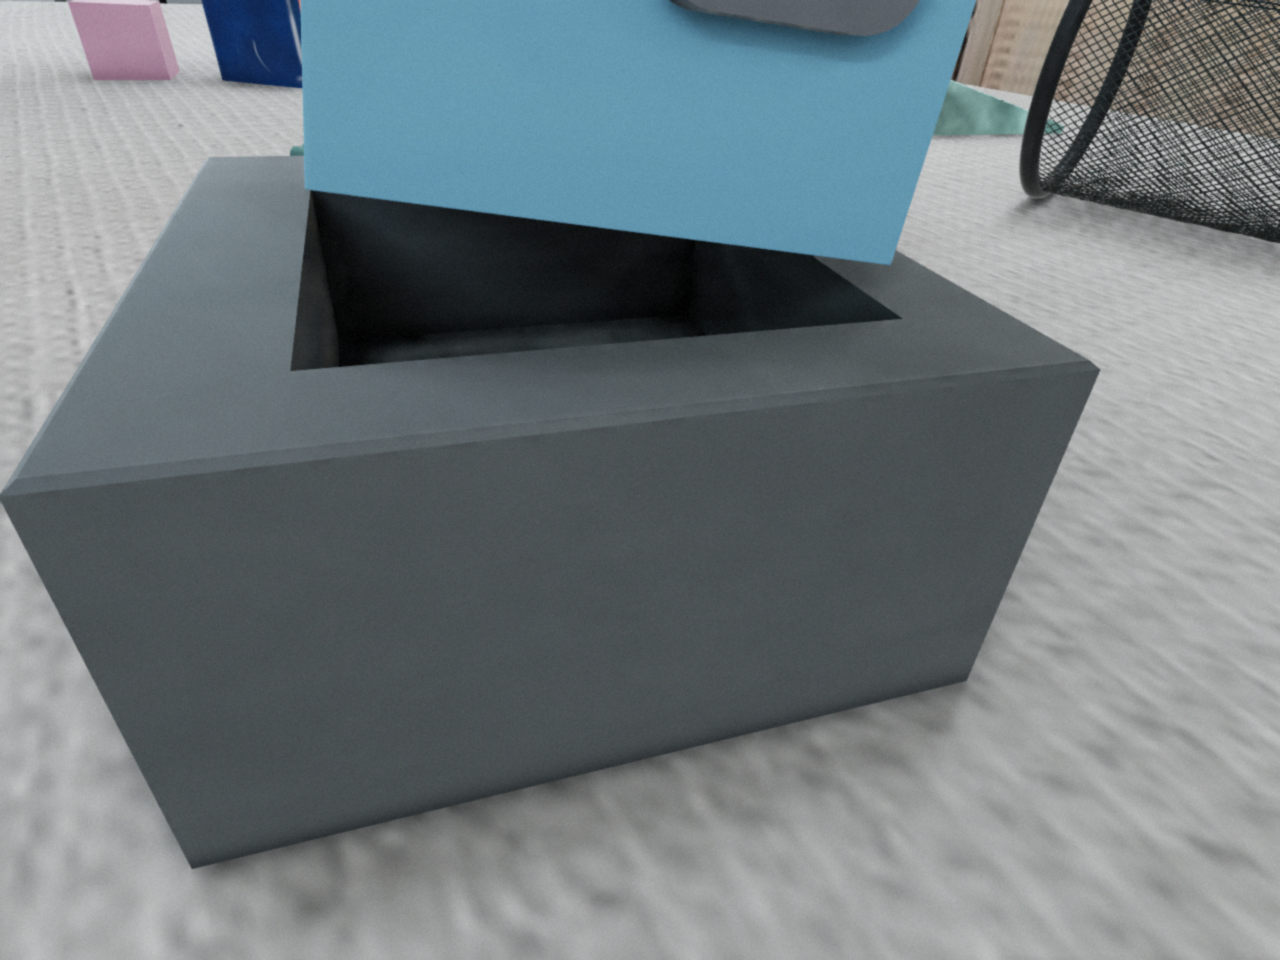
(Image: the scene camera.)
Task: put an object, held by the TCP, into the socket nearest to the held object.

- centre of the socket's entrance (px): (562, 243)
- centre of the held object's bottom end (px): (568, 183)
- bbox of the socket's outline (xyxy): [287, 178, 906, 371]
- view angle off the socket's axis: 73°
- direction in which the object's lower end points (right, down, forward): [-0.18, 0.88, 0.45]
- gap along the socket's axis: 6.3 mm
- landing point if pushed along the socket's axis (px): (568, 241)
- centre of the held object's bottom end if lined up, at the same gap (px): (562, 184)
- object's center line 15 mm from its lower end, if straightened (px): (567, 21)
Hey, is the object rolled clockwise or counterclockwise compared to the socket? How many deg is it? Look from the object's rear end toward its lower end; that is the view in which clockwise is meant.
0°
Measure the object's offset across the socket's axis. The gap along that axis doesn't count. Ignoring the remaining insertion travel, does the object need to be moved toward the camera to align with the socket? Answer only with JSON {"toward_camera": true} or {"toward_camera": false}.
{"toward_camera": true}
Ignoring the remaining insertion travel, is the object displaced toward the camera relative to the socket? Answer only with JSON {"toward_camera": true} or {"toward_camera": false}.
{"toward_camera": false}
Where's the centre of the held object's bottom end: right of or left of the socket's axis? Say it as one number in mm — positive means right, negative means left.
0.6
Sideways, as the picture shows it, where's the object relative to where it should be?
Too far right
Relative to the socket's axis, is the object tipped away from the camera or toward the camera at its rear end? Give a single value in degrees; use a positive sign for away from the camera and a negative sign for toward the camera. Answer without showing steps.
7
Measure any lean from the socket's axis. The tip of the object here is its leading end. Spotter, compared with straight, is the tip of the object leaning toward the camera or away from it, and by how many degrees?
Toward the camera, 7°
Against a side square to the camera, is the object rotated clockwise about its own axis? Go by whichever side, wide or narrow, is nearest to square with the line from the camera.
no
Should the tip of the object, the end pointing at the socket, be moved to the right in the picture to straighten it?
Yes
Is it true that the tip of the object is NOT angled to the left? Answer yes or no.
no
